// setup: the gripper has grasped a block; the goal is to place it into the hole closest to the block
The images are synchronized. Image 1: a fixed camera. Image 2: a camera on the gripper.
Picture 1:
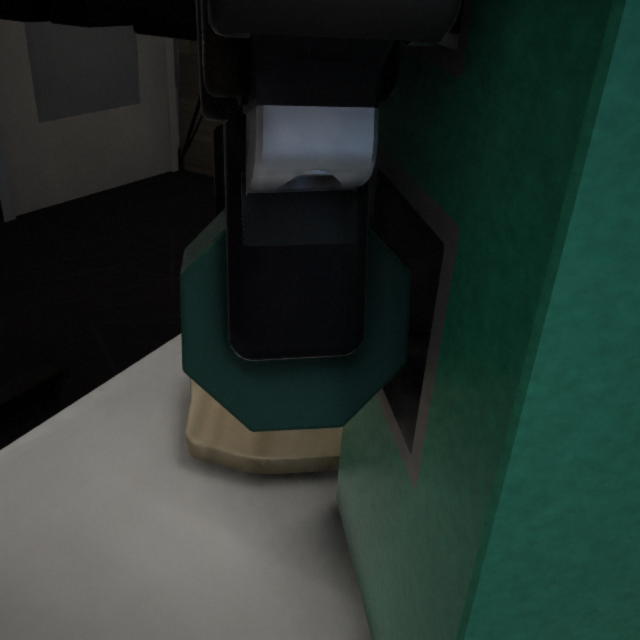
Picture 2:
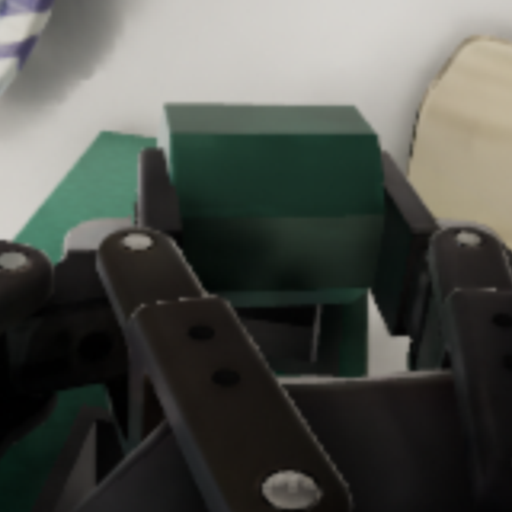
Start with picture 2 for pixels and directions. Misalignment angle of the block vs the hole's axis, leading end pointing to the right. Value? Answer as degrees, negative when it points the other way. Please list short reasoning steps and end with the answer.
Leading end at (252, 285)
30 mm back along its center line: (265, 157)
If it were straight, that would be at (267, 156)
The difference has a component of 1.9 px to the left
At about 5.08 px/mm, that's 1.9 / 5.08 = 0.4 mm
Its tail end leans asin(0.4 / 30) = 1° that way, so its leading end points to the right
Answer: 1
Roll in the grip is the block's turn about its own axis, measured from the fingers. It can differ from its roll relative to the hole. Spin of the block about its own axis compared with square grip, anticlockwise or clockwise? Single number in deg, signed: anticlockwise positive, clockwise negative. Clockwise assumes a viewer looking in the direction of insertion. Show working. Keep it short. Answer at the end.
Across its leading end, its midline runs from (158, 287) to (343, 283)
Square in the fingers, that would run from (158, 285) to (343, 284)
So it's rolled about 2° anticlockwise
Answer: 2
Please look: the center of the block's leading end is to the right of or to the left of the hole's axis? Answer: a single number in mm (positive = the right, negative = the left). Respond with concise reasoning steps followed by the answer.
Leading end at (252, 285), hole at (222, 292)
Gap along the axis ≈ 1.2 mm
Pushed straight in, it lands at (252, 290)
Its miss has a component of 29.3 px to the right
Scale that way ≈ 4.73 px/mm
Offset = 29.3 / 4.73 = 6.2 mm
Answer: 6.2
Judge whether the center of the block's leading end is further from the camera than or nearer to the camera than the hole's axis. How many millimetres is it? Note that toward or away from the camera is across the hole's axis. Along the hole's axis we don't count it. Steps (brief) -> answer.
Picture 2: leading end at (252, 285), hole at (222, 292)
Picture 1: leading end at (378, 298), hole at (393, 301)
Let g be the gap along the axis, d the offset away from picture 2's camera, and s the offset to the right in picture 2
s ≈ 6.2 mm
In picture 2 it looks 2.0 mm out along the axis: 0.84 g + 0.54 d - 0.01 s = 2.0
In picture 1 it looks -0.6 mm across the axis (down is positive): 0.92 d - 0.39 s = -0.6
Solving: g = 1.2 mm, d = 2.0 mm
Answer: Further, 2.0 mm
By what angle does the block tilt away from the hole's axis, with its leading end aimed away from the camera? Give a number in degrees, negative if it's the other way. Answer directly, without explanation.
1
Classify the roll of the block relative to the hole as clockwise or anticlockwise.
Anticlockwise
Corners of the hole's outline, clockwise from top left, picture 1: (378, 166), (444, 244), (411, 455), (360, 337)
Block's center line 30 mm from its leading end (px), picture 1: (227, 301)
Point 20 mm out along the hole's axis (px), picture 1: (289, 303)
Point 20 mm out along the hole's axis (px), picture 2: (230, 208)
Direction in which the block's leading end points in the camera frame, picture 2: [-0.05, 0.95, 0.32]
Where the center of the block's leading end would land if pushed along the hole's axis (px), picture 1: (384, 298)
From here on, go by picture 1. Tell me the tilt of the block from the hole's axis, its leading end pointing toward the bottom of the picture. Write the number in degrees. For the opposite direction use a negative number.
0
